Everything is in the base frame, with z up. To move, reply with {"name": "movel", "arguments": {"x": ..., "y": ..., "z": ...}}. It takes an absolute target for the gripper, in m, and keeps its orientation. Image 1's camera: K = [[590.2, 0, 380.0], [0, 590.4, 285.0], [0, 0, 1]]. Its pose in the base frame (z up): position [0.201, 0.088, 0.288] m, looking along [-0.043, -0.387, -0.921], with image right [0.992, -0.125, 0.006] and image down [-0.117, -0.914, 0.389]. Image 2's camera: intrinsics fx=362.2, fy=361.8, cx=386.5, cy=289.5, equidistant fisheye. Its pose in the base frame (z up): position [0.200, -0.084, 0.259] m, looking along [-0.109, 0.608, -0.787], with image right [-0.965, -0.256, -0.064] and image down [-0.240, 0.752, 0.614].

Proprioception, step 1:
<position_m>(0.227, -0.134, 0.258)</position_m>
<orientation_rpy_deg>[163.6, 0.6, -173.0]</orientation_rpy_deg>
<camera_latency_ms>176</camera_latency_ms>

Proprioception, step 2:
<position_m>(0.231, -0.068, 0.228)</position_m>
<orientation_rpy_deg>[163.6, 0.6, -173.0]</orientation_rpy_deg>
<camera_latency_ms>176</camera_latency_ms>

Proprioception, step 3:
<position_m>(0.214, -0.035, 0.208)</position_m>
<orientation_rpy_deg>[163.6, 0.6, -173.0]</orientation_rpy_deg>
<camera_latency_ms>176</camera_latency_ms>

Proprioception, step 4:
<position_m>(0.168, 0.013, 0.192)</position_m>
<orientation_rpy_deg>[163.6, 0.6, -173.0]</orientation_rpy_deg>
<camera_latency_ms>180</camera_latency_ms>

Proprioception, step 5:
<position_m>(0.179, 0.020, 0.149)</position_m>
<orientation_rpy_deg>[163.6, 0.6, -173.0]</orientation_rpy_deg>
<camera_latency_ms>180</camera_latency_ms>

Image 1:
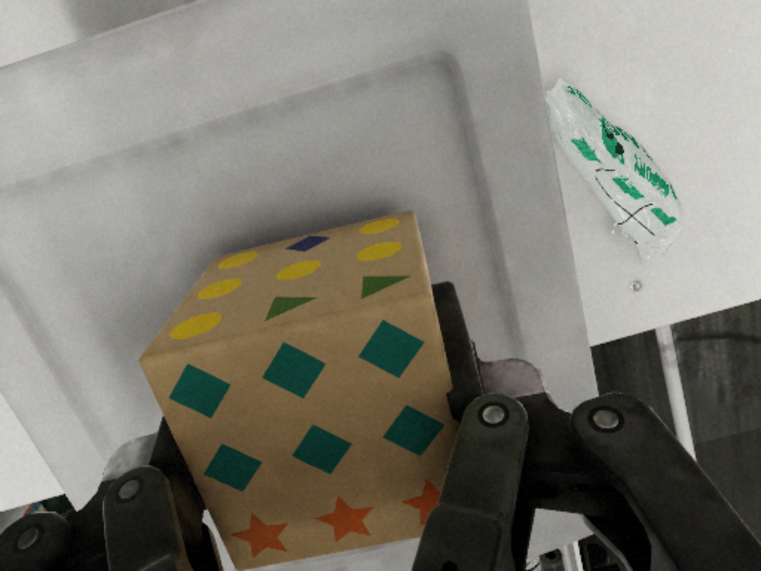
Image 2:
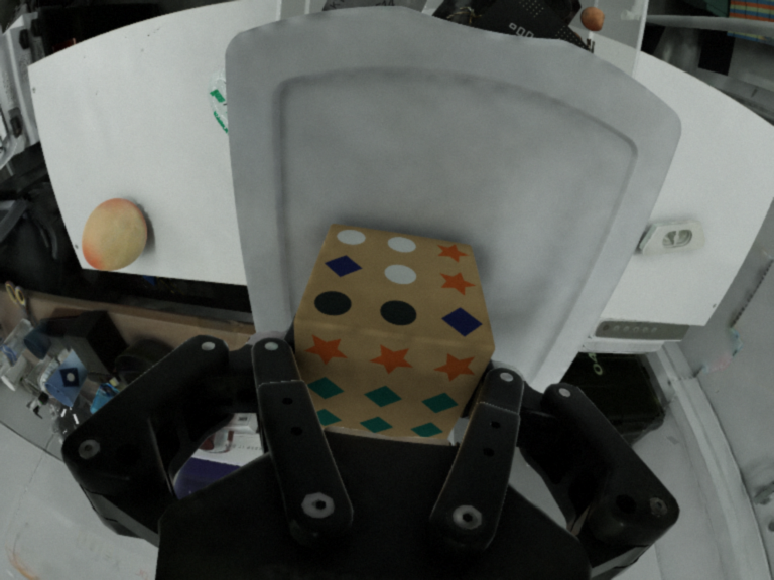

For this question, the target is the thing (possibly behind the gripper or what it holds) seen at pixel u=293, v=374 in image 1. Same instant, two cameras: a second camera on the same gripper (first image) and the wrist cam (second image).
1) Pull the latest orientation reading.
[163.6, 0.6, -173.0]
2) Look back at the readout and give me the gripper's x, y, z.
(0.179, 0.020, 0.149)
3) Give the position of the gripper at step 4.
(0.168, 0.013, 0.192)
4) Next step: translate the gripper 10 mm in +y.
{"name": "movel", "arguments": {"x": 0.179, "y": 0.030, "z": 0.149}}
